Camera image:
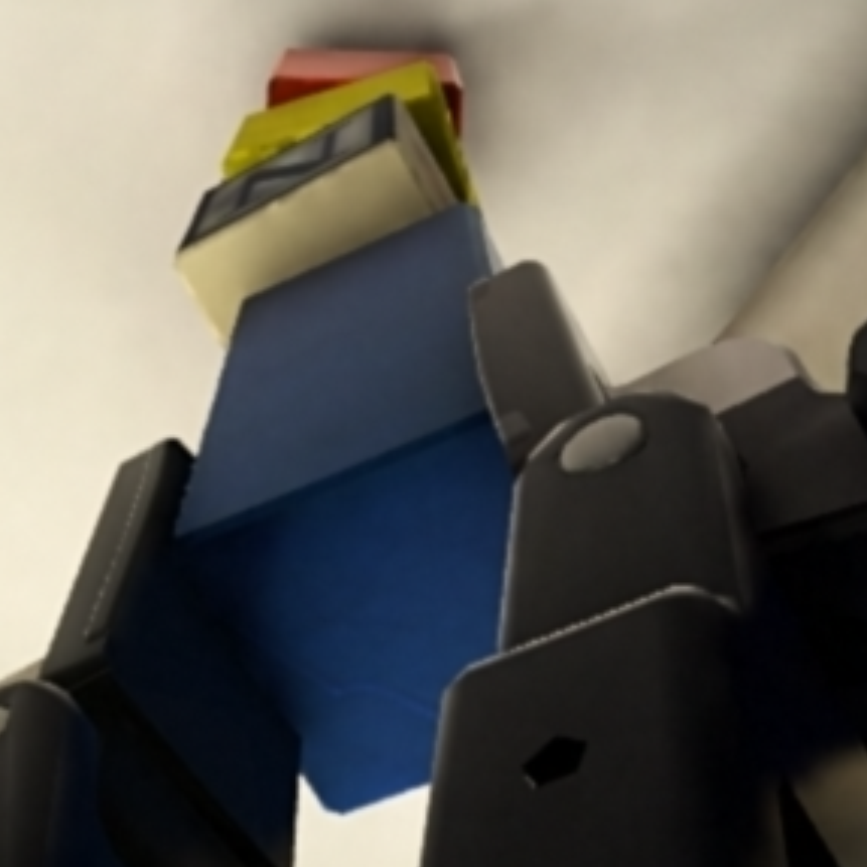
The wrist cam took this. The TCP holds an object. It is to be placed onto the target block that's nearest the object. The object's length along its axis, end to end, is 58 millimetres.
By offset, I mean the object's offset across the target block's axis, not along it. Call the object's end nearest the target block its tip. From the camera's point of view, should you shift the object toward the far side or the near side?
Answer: The near side
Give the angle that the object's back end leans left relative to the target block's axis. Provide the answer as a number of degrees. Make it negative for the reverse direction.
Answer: 0
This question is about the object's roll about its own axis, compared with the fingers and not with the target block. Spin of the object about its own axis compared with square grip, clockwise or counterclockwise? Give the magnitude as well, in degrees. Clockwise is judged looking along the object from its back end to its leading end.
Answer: Clockwise, 4°
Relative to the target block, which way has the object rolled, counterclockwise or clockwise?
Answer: Clockwise
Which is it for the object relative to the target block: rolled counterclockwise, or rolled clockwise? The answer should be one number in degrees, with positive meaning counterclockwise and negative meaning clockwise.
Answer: -4
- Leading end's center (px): (406,360)
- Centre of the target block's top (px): (344,309)
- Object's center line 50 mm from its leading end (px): (414,580)
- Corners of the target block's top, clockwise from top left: (164,256), (396,134), (521,357), (296,470)
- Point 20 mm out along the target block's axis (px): (339,374)
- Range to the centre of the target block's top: 16.5 cm
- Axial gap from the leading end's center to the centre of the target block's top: 1.3 mm
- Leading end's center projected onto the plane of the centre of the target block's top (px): (406,356)
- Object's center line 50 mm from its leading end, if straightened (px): (416,580)
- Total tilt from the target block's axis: 0°
